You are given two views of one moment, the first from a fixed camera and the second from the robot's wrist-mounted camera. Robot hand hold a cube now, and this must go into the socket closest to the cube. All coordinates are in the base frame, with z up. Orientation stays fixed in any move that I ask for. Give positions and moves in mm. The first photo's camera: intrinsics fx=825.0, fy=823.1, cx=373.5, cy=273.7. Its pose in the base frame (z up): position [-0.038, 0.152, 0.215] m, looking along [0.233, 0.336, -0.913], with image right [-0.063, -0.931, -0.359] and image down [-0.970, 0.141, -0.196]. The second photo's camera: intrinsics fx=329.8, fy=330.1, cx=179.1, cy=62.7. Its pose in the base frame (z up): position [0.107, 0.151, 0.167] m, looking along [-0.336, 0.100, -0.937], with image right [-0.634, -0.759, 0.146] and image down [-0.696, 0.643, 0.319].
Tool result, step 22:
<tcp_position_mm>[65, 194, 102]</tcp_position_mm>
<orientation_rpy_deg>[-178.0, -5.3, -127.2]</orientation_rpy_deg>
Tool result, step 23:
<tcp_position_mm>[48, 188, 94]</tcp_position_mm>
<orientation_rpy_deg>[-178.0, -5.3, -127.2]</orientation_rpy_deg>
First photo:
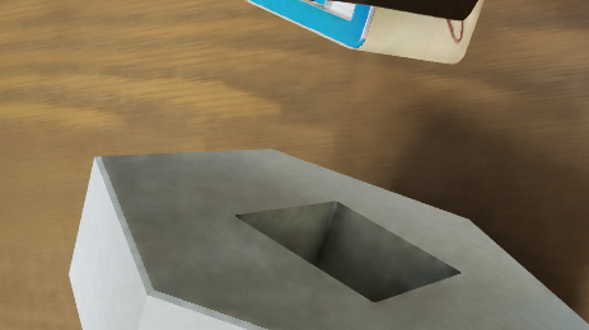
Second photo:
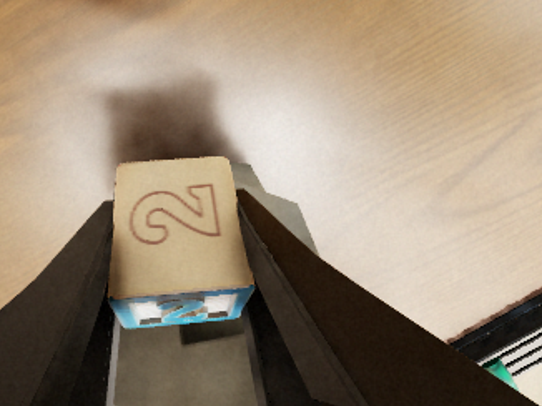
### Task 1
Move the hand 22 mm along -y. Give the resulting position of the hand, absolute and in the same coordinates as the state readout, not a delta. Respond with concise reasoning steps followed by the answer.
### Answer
Now at [48, 188, 94]
Move by [0, -22, 0]
x: 48 + 0 = 48
y: 188 - 22 = 166
z: 94 + 0 = 94
So: [48, 166, 94]
